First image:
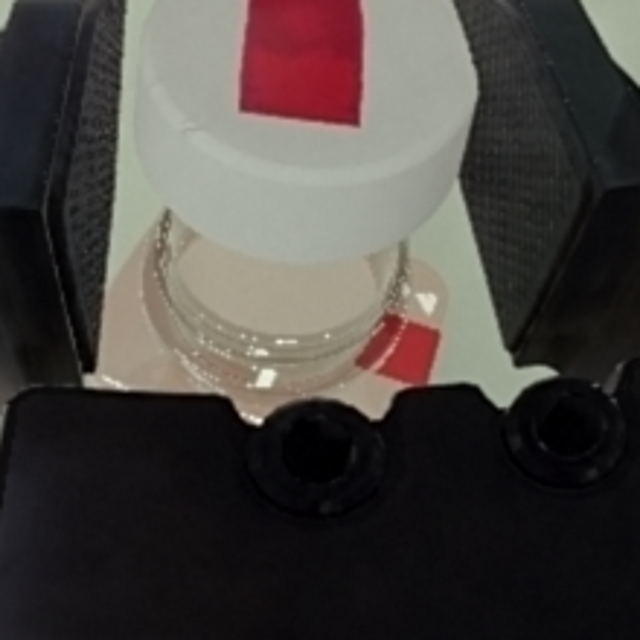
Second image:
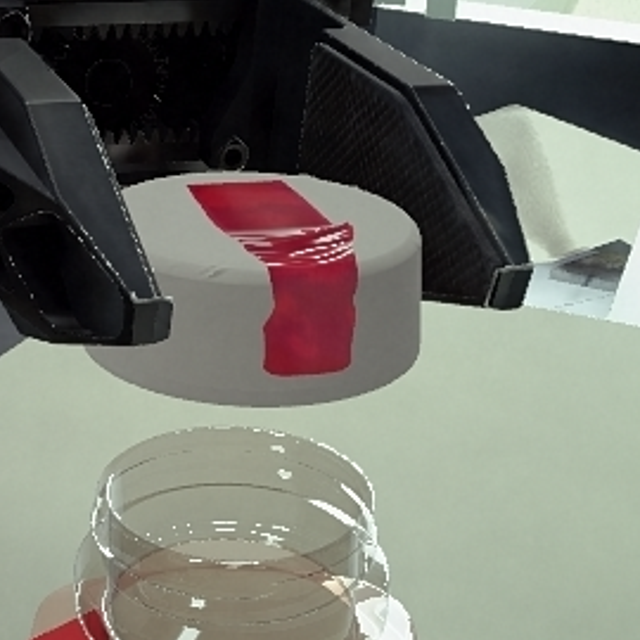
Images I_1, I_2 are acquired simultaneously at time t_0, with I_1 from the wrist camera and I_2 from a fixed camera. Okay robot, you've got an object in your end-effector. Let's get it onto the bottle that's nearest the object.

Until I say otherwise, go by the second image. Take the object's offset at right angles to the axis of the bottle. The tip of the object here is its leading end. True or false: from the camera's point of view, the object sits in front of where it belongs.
True
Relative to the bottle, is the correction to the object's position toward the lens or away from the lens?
Away from the lens
